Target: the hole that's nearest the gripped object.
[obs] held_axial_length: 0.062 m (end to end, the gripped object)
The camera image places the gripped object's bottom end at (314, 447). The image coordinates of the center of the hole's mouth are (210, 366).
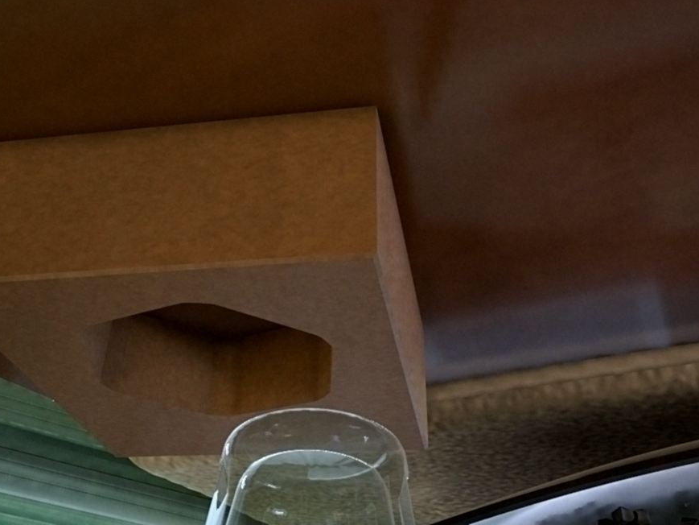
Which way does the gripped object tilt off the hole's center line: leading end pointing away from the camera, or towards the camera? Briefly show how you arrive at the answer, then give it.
If it were straight, the gripped object would be seen about 71° from end-on
It's seen about 65° from end-on
Its rear end leans 71 - 65 = 6° towards the camera, so its leading end points away from the camera
Answer: Away
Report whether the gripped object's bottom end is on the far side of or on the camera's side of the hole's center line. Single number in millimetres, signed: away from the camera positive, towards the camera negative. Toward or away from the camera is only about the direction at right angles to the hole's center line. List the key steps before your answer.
Leading end at (314, 447), hole at (210, 366)
Gap along the axis ≈ 2.3 mm
Pushed straight in, it lands at (315, 436)
Its miss has a component of 62.4 px away from the camera
Scale that way ≈ 2.04 px/mm
Offset = 62.4 / 2.04 = 30.6 mm
Answer: 30.6
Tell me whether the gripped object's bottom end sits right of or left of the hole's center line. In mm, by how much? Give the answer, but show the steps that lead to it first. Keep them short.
Leading end at (314, 447), hole at (210, 366)
Gap along the axis ≈ 2.3 mm
Pushed straight in, it lands at (315, 436)
Its miss has a component of 109.4 px right
Scale that way ≈ 5.34 px/mm
Offset = 109.4 / 5.34 = 20.5 mm
Answer: Right, 20.5 mm
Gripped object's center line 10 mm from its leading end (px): (312, 497)
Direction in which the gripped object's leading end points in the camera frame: [0.04, -0.70, 0.71]
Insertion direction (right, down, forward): [0.04, -0.78, 0.63]
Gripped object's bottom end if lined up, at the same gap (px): (208, 379)
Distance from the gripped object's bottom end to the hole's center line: 36.9 mm
